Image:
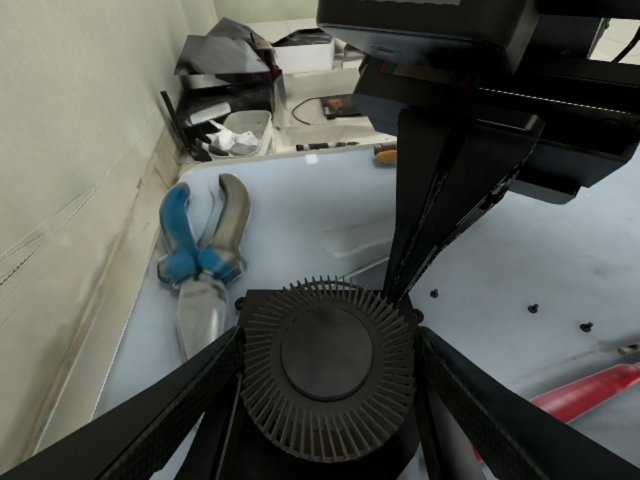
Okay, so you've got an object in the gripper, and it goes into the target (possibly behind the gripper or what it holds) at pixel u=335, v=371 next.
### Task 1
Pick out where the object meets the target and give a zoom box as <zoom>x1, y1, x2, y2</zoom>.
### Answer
<zoom>180, 180, 480, 480</zoom>
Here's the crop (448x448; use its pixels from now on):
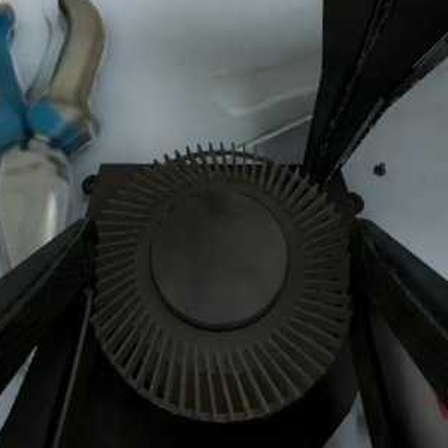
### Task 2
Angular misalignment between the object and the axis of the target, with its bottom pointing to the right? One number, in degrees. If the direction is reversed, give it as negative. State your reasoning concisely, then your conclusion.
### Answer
Bottom at (219, 259)
10 mm back along its center line: (218, 240)
If it were straight, that would be at (217, 241)
The difference has a component of 0.8 px to the right
At about 4.74 px/mm, that's 0.8 / 4.74 = 0.2 mm
Its upper end leans asin(0.2 / 10) = 1° that way, so its bottom points to the left
So: -1
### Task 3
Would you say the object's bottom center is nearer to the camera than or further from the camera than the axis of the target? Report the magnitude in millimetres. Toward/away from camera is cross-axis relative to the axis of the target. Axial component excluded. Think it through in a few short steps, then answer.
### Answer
Bottom at (219, 259), target at (231, 286)
Gap along the axis ≈ 28.4 mm
Pushed straight in, it lands at (223, 297)
Its miss has a component of 10.6 px nearer to the camera
Scale that way ≈ 3.79 px/mm
Offset = 10.6 / 3.79 = 2.8 mm
So: Nearer, 2.8 mm
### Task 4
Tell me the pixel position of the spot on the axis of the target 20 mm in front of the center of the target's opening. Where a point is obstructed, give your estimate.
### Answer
(230, 259)
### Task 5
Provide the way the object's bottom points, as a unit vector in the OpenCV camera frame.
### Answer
[0.04, 0.69, 0.73]
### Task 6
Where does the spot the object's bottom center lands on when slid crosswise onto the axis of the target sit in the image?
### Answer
(229, 246)
